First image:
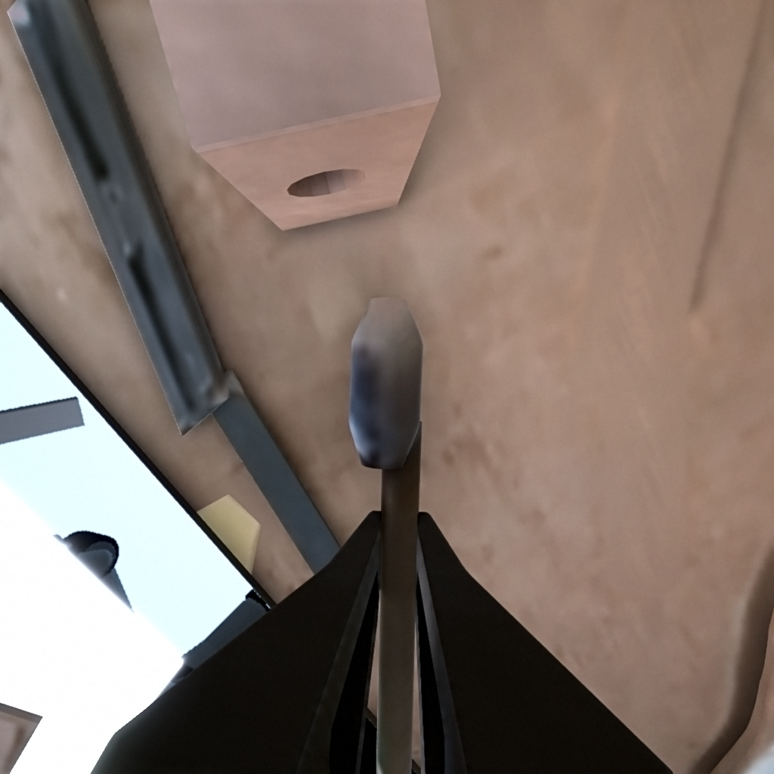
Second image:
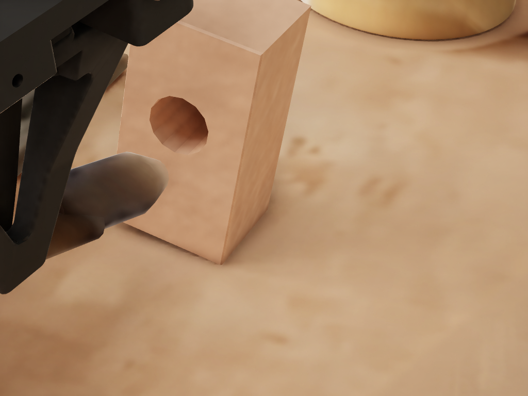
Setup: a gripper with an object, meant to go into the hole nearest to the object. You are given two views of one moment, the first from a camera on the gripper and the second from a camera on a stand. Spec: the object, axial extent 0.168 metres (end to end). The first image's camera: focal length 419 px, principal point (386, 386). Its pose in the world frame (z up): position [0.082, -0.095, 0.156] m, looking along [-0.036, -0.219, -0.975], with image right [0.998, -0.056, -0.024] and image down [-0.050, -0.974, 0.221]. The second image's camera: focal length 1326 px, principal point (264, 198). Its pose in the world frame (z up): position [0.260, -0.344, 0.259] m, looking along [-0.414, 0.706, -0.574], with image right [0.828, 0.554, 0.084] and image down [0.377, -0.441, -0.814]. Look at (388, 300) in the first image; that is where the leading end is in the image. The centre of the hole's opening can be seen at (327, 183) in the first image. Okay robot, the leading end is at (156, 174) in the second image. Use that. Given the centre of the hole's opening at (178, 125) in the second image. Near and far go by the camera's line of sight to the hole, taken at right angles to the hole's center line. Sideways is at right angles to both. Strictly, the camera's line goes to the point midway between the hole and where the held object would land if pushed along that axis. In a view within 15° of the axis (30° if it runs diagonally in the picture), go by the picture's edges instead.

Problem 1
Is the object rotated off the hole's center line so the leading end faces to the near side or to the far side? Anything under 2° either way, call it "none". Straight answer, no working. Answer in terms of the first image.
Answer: Far side
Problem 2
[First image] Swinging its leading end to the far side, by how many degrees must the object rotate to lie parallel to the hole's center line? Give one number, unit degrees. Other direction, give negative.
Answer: -10
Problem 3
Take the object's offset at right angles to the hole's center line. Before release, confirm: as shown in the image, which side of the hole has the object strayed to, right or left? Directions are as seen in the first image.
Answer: Right
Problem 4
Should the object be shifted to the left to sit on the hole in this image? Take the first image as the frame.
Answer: Yes
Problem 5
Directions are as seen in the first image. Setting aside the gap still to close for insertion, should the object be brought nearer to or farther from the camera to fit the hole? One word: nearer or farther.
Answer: farther
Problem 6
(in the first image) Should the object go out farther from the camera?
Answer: Yes
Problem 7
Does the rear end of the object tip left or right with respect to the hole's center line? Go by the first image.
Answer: Left
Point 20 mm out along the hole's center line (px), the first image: (346, 267)
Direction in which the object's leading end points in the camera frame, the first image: [0.03, -1.00, -0.04]
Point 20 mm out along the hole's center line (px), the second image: (146, 157)
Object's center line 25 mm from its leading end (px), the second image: (94, 197)
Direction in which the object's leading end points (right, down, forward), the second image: [0.59, -0.26, 0.76]
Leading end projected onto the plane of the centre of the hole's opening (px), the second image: (205, 125)
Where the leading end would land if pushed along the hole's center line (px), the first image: (361, 171)
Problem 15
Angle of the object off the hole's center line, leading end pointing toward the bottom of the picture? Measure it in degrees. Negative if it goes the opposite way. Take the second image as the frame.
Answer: 17
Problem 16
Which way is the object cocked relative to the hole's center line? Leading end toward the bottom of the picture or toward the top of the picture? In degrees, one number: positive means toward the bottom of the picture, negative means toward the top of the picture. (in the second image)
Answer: 17
